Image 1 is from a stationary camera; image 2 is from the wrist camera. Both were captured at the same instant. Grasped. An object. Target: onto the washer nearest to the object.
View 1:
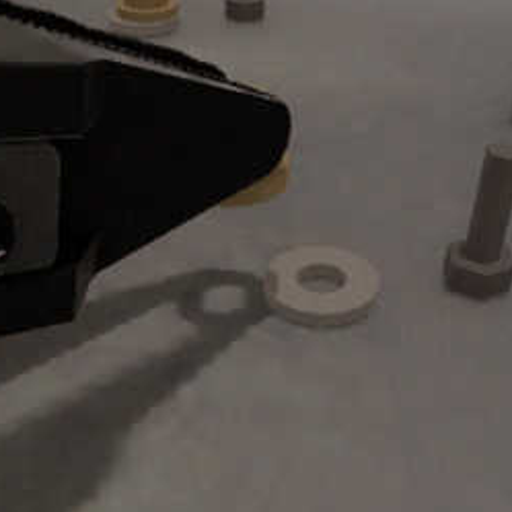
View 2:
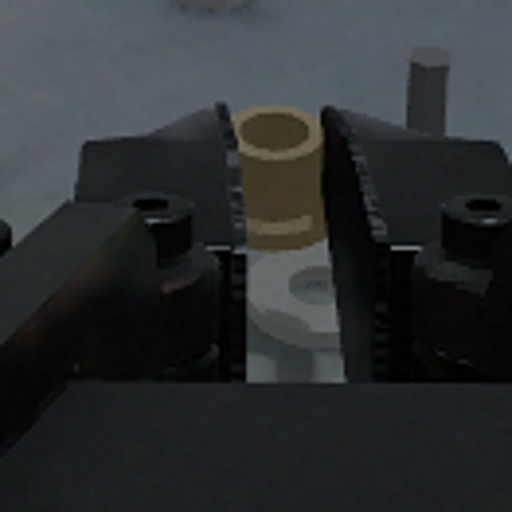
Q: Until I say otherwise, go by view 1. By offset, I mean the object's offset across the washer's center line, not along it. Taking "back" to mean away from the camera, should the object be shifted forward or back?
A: back
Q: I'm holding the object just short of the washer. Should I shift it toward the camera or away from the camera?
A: I should shift it away from the camera.
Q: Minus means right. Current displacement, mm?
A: 11.5 mm
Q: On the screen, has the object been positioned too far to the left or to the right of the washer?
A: It has been positioned too far to the left.
